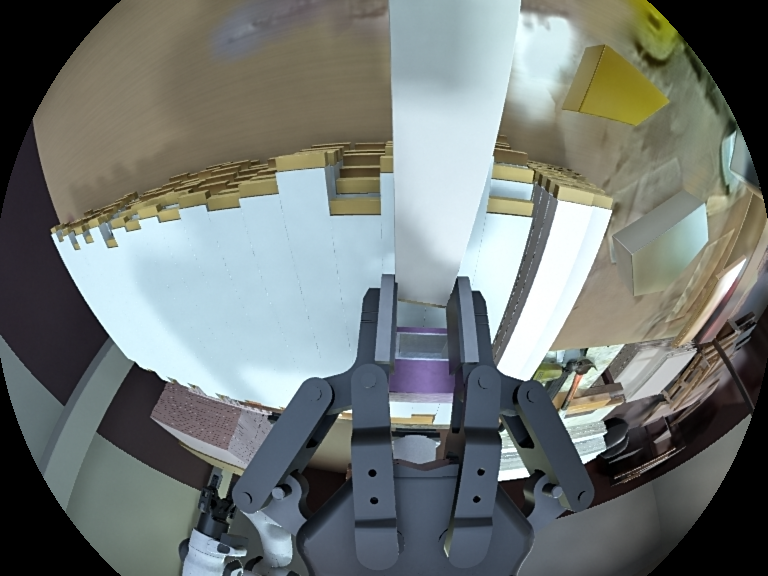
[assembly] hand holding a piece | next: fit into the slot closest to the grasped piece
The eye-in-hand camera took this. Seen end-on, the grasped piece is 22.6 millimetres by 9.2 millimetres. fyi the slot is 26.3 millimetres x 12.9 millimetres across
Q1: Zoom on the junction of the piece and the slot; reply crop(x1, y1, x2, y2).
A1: crop(280, 100, 560, 380)
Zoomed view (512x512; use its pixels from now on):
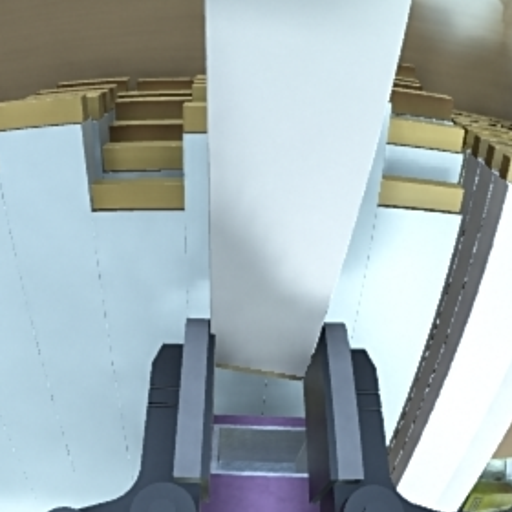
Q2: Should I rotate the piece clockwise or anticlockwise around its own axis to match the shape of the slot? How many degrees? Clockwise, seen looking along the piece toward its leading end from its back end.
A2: 8° anticlockwise
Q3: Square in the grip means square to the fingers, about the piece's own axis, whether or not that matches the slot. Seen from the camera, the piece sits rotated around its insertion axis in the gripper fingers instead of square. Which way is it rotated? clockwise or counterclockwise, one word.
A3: clockwise
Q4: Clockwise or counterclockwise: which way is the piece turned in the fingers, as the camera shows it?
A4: clockwise
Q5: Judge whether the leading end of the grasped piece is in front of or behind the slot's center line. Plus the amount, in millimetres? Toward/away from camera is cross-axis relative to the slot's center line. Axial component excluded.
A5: 14 mm behind
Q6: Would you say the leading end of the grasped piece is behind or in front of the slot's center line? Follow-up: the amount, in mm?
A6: 14 mm behind
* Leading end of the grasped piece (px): (258, 366)
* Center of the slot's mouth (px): (265, 450)
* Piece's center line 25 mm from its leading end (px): (267, 308)
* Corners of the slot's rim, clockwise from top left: (219, 427), (311, 430), (312, 473), (216, 470)
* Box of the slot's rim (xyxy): [216, 427, 312, 473]
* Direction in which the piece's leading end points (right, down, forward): [0.04, 0.52, 0.85]
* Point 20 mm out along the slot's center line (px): (273, 424)
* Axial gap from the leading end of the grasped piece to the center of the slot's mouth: 22 mm
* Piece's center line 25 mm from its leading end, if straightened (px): (266, 308)
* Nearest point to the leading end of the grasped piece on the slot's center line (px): (273, 421)
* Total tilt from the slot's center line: 0°
